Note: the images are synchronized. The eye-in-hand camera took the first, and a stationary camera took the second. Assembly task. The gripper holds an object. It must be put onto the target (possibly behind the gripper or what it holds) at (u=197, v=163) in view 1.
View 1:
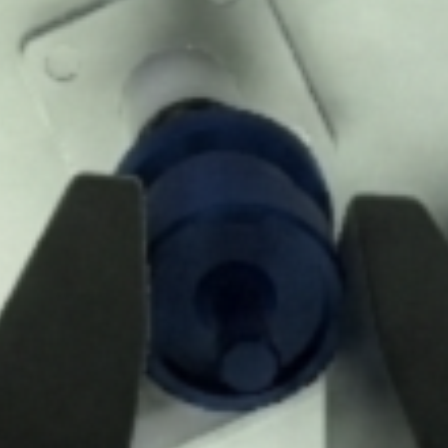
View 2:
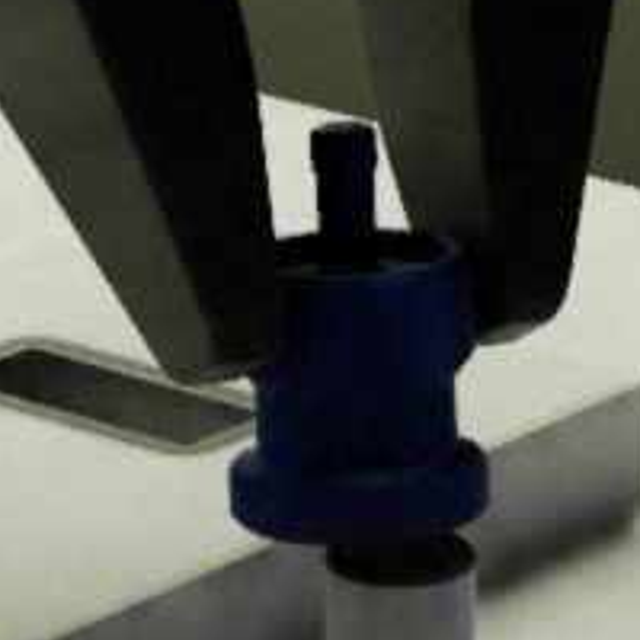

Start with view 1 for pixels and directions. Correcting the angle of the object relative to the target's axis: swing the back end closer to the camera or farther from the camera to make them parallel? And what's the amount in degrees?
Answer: Closer, 6°

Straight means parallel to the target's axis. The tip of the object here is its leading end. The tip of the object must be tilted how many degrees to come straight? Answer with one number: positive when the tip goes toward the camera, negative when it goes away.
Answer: -6°

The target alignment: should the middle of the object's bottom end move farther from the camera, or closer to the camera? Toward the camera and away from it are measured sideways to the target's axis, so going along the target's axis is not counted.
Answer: Closer

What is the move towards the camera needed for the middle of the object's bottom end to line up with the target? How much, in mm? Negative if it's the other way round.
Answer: 2.9

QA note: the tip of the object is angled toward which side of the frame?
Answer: Right

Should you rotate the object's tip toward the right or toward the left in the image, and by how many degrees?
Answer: Toward the left, 2°

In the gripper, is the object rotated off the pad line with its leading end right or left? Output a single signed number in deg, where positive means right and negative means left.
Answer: 0

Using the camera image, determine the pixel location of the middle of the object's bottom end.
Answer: (216, 210)

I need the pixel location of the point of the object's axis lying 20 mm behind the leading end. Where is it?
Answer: (246, 352)

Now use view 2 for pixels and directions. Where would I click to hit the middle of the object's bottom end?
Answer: (360, 513)

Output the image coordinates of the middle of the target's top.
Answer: (400, 550)

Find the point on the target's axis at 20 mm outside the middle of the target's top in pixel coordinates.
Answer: (400, 205)

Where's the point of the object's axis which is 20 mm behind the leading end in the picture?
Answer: (344, 159)

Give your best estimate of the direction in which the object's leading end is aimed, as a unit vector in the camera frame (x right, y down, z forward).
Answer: [0.03, 0.96, 0.27]

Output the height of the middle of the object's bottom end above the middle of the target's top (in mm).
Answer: 1.4 mm

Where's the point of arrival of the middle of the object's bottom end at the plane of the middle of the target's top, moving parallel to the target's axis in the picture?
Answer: (360, 537)

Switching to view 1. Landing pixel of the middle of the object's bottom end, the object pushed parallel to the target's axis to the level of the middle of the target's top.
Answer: (214, 204)
